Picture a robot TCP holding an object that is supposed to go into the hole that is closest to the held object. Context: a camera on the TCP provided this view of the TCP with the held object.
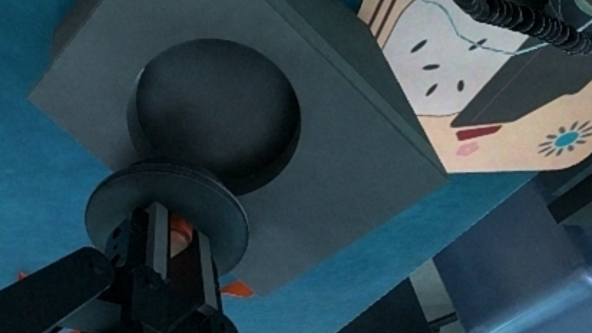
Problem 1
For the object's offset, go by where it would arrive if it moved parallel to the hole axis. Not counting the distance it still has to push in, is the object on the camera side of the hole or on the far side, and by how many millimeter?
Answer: On the far side, 34.7 mm.
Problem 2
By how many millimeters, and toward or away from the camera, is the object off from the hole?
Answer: 34.7 mm away from the camera.
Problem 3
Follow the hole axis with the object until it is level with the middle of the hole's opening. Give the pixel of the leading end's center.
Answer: (174, 192)
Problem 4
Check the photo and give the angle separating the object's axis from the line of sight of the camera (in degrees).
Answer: 44°
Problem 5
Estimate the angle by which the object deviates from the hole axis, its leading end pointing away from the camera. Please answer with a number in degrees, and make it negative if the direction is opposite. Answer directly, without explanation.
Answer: -8
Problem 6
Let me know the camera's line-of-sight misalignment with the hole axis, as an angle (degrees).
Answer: 26°
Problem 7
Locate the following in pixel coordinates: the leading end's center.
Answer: (170, 205)
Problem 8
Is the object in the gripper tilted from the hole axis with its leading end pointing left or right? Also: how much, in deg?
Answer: left, 5°
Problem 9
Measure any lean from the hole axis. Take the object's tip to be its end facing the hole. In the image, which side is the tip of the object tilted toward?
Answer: Left
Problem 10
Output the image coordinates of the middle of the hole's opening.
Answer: (210, 124)
